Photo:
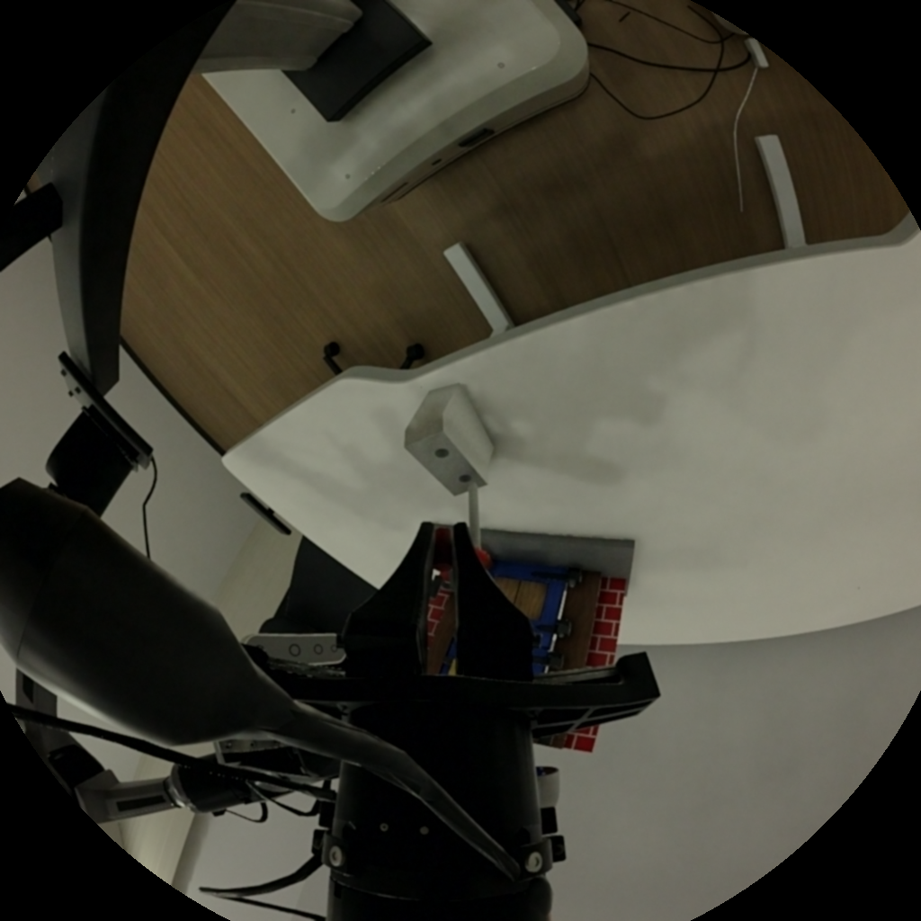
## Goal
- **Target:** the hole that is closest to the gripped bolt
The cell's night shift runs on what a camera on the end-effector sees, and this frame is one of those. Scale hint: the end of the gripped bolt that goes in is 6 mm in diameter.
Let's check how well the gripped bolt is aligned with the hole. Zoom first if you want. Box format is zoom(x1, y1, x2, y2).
zoom(420, 460, 520, 560)
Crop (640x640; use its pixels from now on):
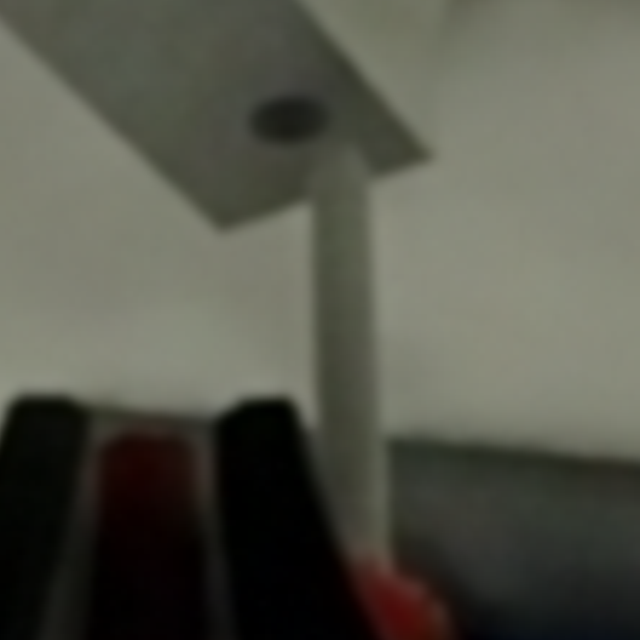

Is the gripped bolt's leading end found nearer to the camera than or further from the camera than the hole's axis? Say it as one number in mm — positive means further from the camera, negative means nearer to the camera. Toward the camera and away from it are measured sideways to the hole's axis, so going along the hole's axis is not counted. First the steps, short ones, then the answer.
Leading end at [338, 147], hole at [289, 121]
Gap along the axis ≈ 5.6 mm
Pushed straight in, it lands at [333, 101]
Its miss has a component of 15.3 px nearer to the camera
Scale that way ≈ 5.9 px/mm
Offset = 15.3 / 5.9 = 2.6 mm
Answer: -2.6

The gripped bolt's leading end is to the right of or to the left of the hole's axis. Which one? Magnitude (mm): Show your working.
Leading end at [338, 147], hole at [289, 121]
Gap along the axis ≈ 5.6 mm
Pushed straight in, it lands at [333, 101]
Its miss has a component of 45.8 px to the right
Scale that way ≈ 10.13 px/mm
Offset = 45.8 / 10.13 = 4.5 mm
Answer: 4.5 mm right

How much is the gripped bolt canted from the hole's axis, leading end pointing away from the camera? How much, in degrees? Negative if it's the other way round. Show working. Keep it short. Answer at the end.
Leading end at [338, 147]
30 mm back along its center line: [347, 396]
If it were straight, that would be at [366, 417]
The difference has a component of 19.9 px nearer to the camera
At about 5.29 px/mm, that's 19.9 / 5.29 = 3.8 mm
Its tail end leans asin(3.8 / 30) = 7° that way, so its leading end points further from the camera
Answer: +7
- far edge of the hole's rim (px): [292, 144]
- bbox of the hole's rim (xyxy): [247, 96, 331, 145]
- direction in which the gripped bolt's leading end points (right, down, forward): [0.00, -0.70, 0.72]
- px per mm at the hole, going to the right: 10.1
